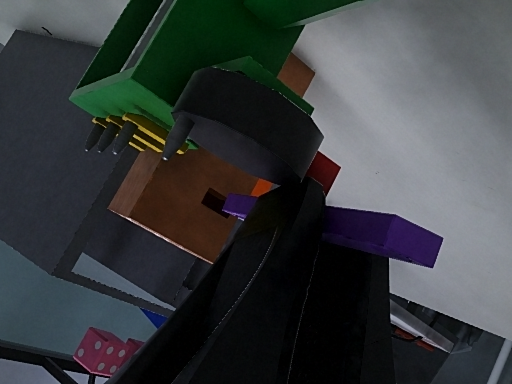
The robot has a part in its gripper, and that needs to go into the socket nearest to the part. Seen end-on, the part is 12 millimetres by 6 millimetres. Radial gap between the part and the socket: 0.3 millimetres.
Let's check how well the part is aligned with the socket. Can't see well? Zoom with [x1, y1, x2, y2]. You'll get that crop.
[160, 120, 290, 250]
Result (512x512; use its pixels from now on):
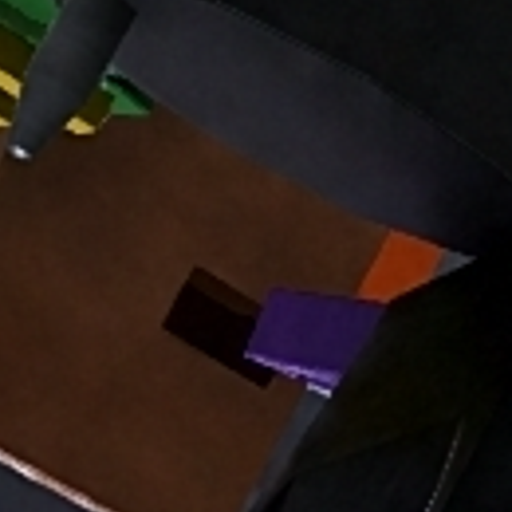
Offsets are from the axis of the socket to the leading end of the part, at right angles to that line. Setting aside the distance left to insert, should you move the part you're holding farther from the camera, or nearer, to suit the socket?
Farther
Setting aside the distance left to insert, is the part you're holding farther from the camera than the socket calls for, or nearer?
Nearer
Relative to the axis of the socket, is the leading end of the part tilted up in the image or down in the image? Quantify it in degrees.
down, 1 degree
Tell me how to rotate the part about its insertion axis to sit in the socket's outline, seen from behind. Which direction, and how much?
Clockwise, 7 degrees
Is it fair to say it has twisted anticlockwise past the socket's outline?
Yes
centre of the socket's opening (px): (231, 327)
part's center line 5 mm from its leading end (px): (342, 352)
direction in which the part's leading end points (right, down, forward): [-0.39, -0.04, 0.92]
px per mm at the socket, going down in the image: 10.8
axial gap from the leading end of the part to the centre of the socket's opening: 25.1 mm
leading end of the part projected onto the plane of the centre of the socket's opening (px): (193, 316)
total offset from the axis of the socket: 4.0 mm
